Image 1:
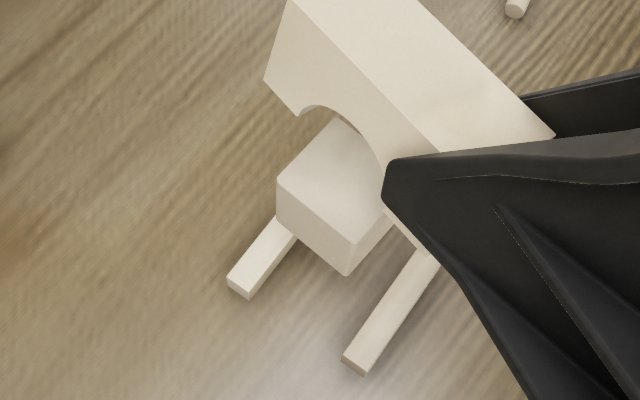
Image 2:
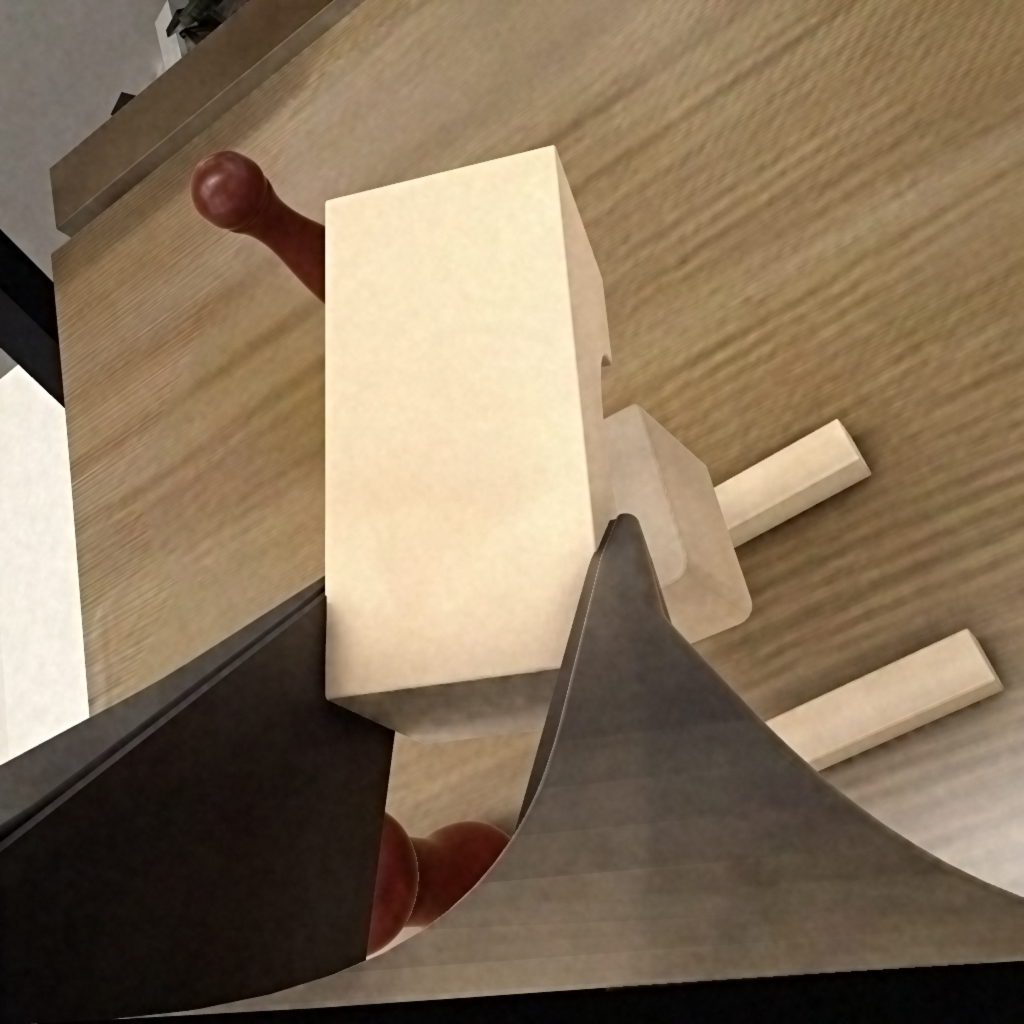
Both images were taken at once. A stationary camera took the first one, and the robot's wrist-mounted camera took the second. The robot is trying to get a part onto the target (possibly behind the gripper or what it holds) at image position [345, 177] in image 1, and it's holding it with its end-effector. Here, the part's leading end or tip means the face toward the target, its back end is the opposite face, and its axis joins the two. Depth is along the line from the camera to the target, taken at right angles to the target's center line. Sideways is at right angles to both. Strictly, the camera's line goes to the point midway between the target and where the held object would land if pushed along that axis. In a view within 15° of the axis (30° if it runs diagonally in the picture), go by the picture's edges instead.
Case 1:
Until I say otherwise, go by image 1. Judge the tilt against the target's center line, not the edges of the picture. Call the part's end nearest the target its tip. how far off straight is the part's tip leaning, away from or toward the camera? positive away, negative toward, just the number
-12°

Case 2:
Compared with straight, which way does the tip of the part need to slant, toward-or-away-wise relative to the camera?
Away from the camera

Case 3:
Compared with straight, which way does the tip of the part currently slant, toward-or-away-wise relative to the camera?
Toward the camera

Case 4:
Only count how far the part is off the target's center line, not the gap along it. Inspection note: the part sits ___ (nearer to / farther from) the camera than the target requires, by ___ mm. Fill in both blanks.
Nearer to, 0.8 mm

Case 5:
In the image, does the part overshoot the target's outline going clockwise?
Yes.

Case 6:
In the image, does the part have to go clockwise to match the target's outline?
No.

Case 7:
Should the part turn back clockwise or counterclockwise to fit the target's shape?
counterclockwise

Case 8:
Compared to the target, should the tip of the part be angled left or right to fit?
Right.

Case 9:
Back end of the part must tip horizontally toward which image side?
Left

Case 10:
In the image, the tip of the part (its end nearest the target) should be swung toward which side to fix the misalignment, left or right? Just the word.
right

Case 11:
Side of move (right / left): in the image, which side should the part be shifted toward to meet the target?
Left
